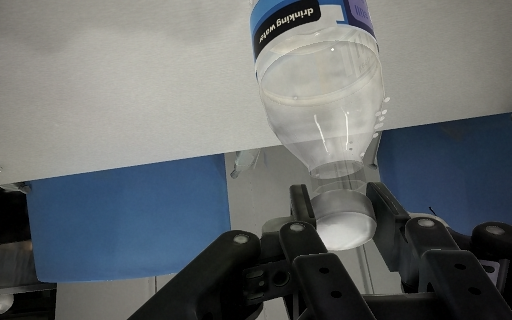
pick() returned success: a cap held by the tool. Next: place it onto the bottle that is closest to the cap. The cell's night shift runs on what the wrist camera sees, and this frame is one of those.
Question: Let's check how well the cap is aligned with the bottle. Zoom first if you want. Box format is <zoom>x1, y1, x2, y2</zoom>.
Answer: <zoom>270, 150, 410, 290</zoom>
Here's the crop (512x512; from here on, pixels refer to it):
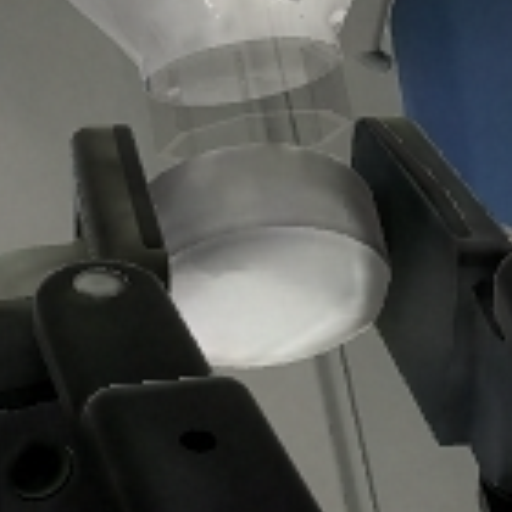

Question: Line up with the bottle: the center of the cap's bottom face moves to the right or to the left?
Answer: Right

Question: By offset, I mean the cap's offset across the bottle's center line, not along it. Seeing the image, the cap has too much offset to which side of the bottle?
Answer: The left

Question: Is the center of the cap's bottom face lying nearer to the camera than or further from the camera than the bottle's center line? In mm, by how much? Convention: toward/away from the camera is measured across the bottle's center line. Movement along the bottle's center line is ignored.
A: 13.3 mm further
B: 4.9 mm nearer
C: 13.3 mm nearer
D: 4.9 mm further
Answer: B

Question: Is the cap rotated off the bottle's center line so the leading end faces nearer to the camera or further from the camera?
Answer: Further

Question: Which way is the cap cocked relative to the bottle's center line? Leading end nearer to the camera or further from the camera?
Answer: Further
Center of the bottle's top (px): (254, 139)
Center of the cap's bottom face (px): (245, 217)
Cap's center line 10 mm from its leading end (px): (259, 289)
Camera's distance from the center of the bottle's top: 17.8 cm
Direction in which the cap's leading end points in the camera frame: [-0.01, -0.73, 0.69]
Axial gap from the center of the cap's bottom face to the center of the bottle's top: 10.5 mm
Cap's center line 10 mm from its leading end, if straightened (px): (261, 301)
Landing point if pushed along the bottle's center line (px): (229, 133)
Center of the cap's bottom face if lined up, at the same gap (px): (270, 222)
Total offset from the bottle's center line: 5.6 mm
